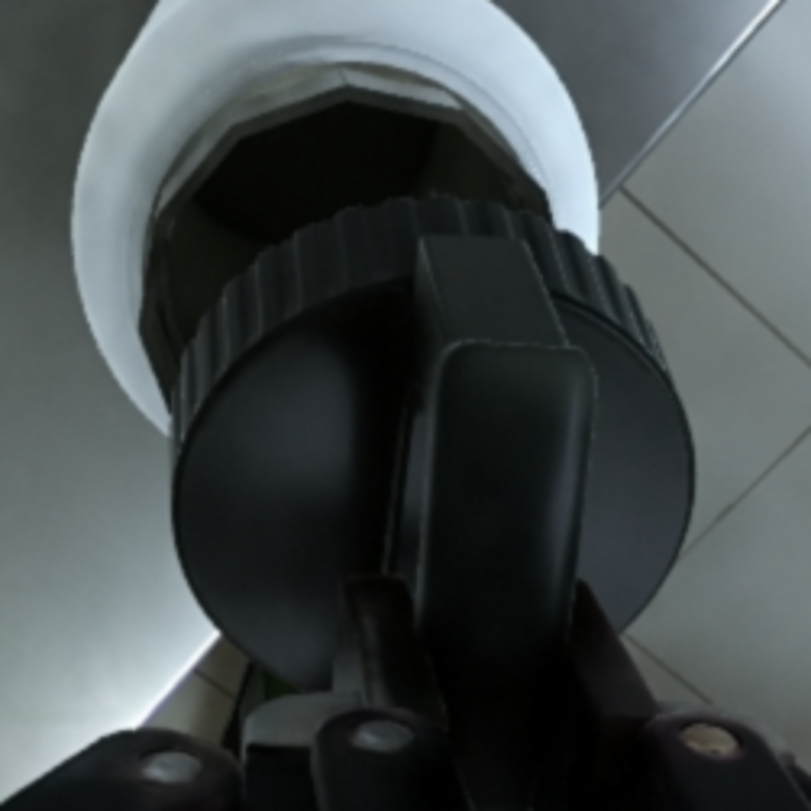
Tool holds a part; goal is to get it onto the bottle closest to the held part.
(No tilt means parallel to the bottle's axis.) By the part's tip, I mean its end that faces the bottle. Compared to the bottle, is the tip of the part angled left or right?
Right.
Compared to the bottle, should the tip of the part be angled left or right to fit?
Left.
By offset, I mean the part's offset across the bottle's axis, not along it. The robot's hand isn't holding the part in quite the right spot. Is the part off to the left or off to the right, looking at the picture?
It's off to the right.
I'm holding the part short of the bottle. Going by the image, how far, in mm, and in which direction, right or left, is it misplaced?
3.8 mm, right
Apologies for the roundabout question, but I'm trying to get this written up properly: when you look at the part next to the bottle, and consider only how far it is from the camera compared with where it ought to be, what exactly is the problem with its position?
It's too far from the camera
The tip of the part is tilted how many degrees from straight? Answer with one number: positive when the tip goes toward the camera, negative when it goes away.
+11.3°
